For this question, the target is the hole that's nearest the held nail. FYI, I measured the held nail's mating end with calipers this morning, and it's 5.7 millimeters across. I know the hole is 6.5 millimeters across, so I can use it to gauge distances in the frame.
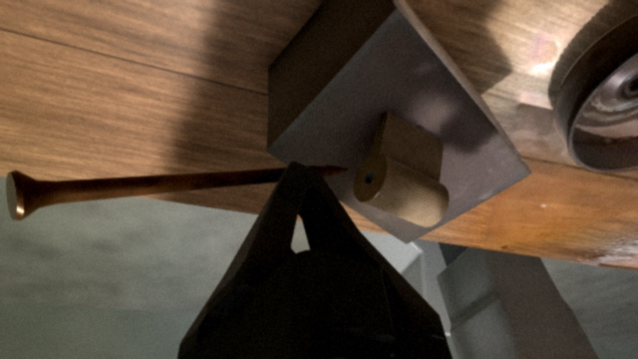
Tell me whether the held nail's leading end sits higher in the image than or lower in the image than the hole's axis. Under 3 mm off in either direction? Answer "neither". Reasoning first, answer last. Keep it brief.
Leading end at (347, 169), hole at (369, 177)
Gap along the axis ≈ 12.2 mm
Pushed straight in, it lands at (366, 177)
Its miss has a component of 1.3 px toward the bottom of the picture
Scale that way ≈ 2.0 px/mm
Offset = 1.3 / 2.0 = 0.6 mm
=> neither
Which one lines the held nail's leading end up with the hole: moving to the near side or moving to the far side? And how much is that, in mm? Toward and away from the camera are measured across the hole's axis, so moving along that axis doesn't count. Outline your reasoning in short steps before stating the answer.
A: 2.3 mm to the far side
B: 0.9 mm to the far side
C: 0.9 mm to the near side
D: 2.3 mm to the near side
Leading end at (347, 169), hole at (369, 177)
Gap along the axis ≈ 12.2 mm
Pushed straight in, it lands at (366, 177)
Its miss has a component of 2.6 px to the far side
Scale that way ≈ 1.11 px/mm
Offset = 2.6 / 1.11 = 2.3 mm
=> D
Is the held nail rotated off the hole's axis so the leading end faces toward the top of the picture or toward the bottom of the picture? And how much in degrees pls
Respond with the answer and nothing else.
up, 17 degrees
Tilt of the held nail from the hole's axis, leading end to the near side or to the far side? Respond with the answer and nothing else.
far side
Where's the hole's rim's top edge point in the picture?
(371, 171)
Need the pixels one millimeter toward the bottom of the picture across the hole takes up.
2.0
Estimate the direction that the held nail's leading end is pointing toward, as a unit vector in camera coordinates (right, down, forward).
[0.67, -0.07, 0.74]
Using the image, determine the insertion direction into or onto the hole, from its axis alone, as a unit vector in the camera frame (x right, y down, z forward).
[0.83, 0.33, 0.45]
